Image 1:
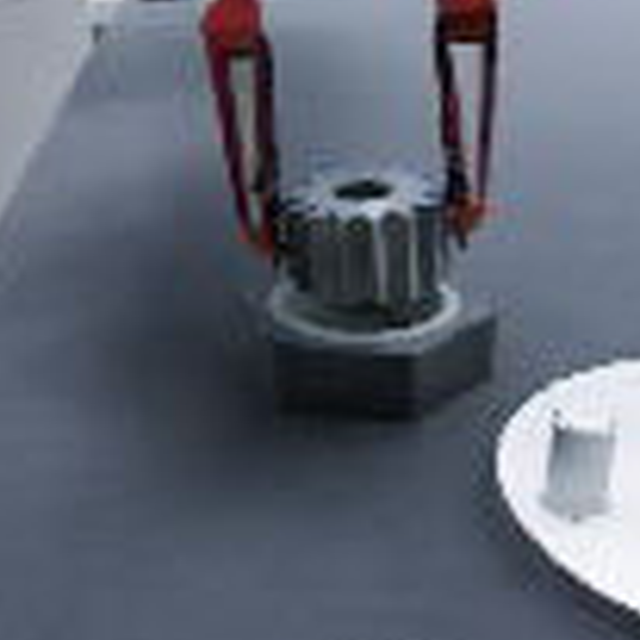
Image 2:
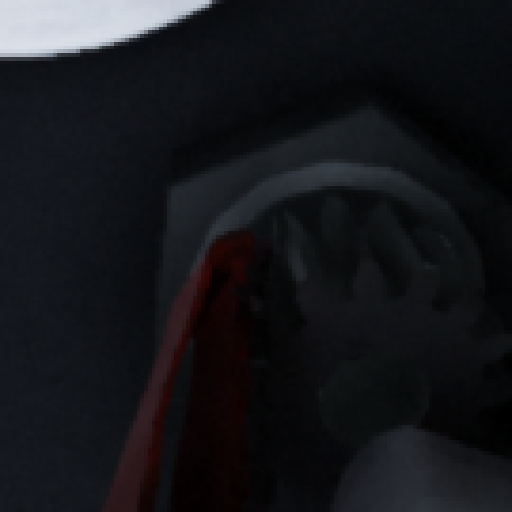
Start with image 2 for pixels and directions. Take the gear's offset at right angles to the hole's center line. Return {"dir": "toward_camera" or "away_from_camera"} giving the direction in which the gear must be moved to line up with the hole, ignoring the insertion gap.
{"dir": "away_from_camera"}

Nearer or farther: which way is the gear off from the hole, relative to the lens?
Nearer

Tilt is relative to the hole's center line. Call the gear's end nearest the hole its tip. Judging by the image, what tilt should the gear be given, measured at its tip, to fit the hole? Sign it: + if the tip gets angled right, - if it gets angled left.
3°

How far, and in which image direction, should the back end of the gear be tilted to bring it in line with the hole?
3° to the left

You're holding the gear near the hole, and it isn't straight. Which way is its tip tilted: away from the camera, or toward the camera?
toward

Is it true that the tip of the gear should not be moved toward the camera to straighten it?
Yes

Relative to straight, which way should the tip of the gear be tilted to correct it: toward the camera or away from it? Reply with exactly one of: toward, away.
away
